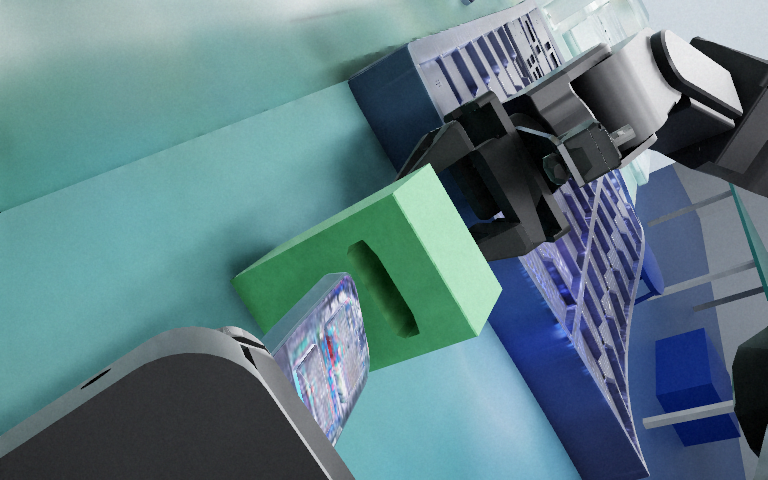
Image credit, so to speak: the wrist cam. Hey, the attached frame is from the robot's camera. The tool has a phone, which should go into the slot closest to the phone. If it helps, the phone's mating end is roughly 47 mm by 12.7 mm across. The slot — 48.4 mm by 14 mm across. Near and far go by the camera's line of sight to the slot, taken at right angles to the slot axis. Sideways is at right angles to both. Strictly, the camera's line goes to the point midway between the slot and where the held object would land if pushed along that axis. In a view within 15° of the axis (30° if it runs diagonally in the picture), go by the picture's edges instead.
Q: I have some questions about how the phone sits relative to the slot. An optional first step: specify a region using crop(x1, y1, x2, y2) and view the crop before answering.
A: crop(210, 150, 470, 410)
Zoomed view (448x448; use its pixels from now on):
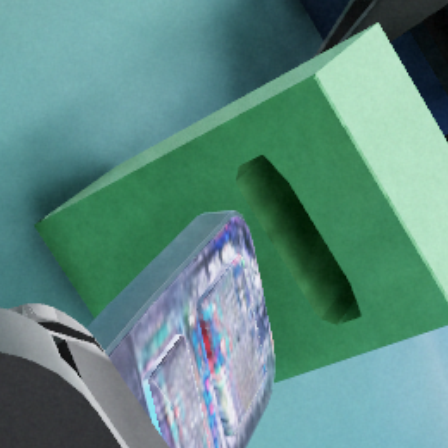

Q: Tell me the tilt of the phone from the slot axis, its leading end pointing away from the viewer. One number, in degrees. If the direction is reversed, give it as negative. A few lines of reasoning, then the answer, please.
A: If it were straight, the phone would be seen about 41° from end-on
It's seen about 30° from end-on
Its tail end leans 41 - 30 = 11° toward the viewer, so its leading end points away from the viewer
Final answer: 11

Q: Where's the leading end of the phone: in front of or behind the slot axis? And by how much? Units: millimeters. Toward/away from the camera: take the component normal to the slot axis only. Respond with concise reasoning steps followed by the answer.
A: Leading end at [246, 291], slot at [298, 242]
Gap along the axis ≈ 24.5 mm
Pushed straight in, it lands at [289, 243]
Its miss has a component of 6.9 px away from the viewer
Scale that way ≈ 3.16 px/mm
Offset = 6.9 / 3.16 = 2.2 mm
Final answer: 2.2 mm behind

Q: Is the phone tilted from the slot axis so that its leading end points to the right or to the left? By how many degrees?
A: 4° left

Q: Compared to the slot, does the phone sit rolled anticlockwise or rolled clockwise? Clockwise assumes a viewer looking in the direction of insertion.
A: clockwise

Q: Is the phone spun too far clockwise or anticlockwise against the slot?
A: clockwise
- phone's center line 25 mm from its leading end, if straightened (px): [193, 349]
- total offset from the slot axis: 2.7 mm
